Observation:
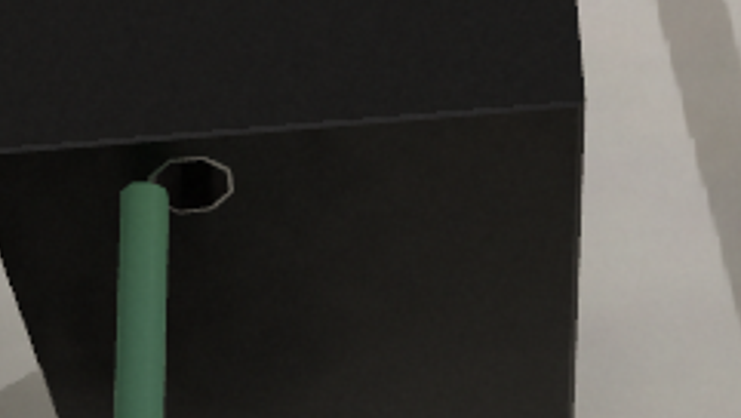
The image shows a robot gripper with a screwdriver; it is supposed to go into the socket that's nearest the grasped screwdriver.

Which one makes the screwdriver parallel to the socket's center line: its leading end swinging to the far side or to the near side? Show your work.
Leading end at (145, 194)
10 mm back along its center line: (142, 287)
If it were straight, that would be at (143, 282)
The difference has a component of 5.5 px to the far side
At about 5.79 px/mm, that's 5.5 / 5.79 = 0.9 mm
Its tail end leans asin(0.9 / 10) = 5° that way, so its leading end points to the near side
Answer: Far side

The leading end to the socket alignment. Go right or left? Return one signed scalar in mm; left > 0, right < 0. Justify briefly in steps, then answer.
Leading end at (145, 194), socket at (191, 185)
Gap along the axis ≈ 2.4 mm
Pushed straight in, it lands at (145, 173)
Its miss has a component of 45.9 px left
Scale that way ≈ 10.35 px/mm
Offset = 45.9 / 10.35 = 4.4 mm
Answer: -4.4

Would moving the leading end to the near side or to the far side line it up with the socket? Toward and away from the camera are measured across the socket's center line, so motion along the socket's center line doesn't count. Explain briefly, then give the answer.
Leading end at (145, 194), socket at (191, 185)
Gap along the axis ≈ 2.4 mm
Pushed straight in, it lands at (145, 173)
Its miss has a component of 11.6 px to the near side
Scale that way ≈ 6.05 px/mm
Offset = 11.6 / 6.05 = 1.9 mm
Answer: Far side

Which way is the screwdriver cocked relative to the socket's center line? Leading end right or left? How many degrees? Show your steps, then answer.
Leading end at (145, 194)
10 mm back along its center line: (142, 287)
If it were straight, that would be at (143, 282)
The difference has a component of 1.0 px left
At about 10.63 px/mm, that's 1.0 / 10.63 = 0.1 mm
Its tail end leans asin(0.1 / 10) = 1° that way, so its leading end points right
Answer: Right, 1°

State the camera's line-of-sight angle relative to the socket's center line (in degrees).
55°

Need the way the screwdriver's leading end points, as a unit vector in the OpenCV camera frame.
[0.04, -0.93, 0.36]

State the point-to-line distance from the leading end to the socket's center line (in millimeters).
4.8 mm
